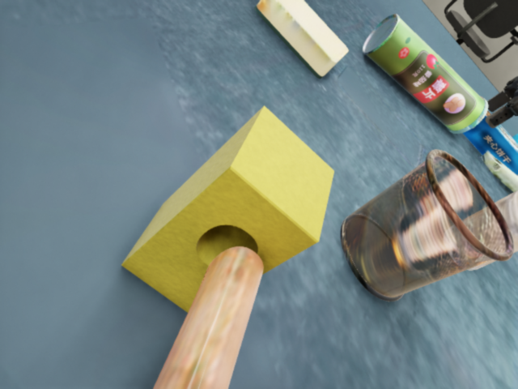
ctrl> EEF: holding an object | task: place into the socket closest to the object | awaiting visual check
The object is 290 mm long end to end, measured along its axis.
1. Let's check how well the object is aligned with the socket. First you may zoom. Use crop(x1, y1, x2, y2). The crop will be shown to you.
crop(90, 129, 350, 389)
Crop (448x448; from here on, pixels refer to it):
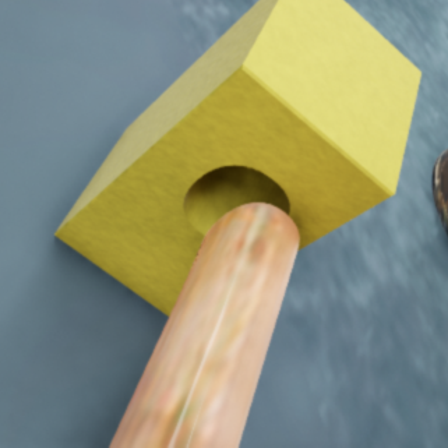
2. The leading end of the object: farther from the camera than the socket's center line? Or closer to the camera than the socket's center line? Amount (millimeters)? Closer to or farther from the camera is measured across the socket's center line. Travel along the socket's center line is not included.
farther, 4.6 mm
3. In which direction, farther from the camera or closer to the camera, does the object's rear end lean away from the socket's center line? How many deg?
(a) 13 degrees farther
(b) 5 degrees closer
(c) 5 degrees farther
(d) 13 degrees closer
d
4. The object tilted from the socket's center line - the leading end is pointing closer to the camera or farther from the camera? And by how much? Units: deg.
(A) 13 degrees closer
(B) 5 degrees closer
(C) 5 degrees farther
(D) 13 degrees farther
D
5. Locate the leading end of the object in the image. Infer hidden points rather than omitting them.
(250, 241)
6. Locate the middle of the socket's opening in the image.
(235, 208)
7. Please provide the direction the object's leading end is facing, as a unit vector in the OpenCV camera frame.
[0.17, -0.45, 0.88]
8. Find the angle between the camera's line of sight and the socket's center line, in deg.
50 degrees
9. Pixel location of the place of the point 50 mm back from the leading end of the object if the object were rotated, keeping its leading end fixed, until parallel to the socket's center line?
(177, 421)
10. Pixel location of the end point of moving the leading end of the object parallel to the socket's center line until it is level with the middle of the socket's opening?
(255, 229)
